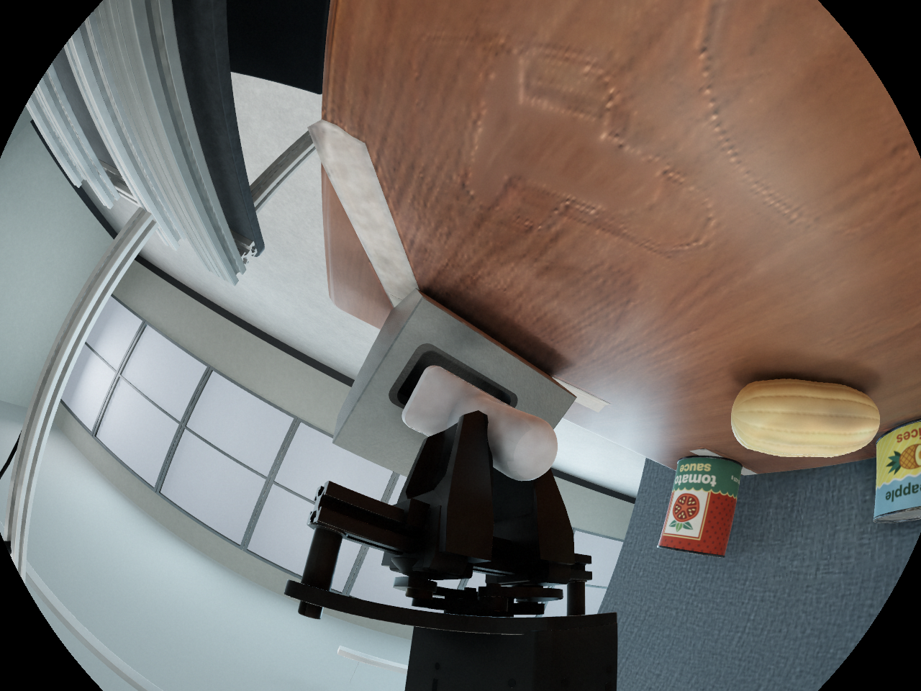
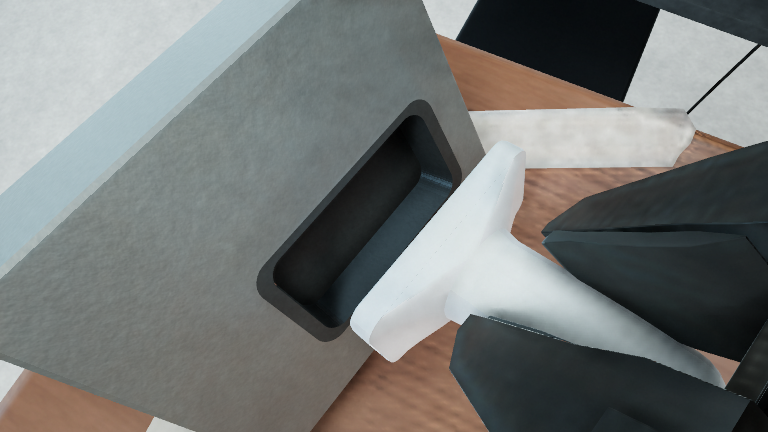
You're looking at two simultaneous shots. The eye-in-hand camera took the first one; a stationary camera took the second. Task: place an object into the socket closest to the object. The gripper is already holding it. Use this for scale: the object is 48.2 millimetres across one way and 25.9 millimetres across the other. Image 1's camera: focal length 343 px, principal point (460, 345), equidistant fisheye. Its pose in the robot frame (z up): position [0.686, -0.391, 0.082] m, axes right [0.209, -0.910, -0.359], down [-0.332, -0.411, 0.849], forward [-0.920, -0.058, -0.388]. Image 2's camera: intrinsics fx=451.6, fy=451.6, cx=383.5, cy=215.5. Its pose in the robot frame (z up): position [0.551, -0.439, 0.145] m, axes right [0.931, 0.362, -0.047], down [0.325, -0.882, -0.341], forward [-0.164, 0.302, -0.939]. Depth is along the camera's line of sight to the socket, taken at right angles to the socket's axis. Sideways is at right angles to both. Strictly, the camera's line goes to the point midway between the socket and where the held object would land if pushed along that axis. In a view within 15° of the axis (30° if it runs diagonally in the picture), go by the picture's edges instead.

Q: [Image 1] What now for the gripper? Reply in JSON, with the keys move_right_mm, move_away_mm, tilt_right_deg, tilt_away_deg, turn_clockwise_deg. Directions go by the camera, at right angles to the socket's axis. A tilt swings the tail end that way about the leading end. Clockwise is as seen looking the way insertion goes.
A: {"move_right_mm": 1.1, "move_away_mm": 1.6, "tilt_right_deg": -16, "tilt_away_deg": 8, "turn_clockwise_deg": 0}

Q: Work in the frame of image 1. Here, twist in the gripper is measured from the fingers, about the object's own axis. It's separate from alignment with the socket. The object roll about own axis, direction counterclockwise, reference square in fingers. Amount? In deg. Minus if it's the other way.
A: 0
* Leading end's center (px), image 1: (462, 416)
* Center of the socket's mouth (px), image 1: (456, 399)
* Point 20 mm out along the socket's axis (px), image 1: (466, 419)
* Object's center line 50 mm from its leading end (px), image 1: (533, 451)
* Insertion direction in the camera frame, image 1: [-0.22, -0.27, 0.94]
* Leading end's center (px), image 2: (437, 247)
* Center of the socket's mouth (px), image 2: (374, 223)
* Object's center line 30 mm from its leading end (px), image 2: (568, 337)
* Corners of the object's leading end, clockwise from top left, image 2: (504, 129), (504, 195), (377, 351), (341, 320)
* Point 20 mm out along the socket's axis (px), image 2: (435, 256)
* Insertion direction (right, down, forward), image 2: [-0.64, -0.32, 0.69]
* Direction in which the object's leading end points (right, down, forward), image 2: [-0.73, -0.50, 0.47]
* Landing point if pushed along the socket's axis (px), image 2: (379, 217)
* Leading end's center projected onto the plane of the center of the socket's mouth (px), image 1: (452, 397)
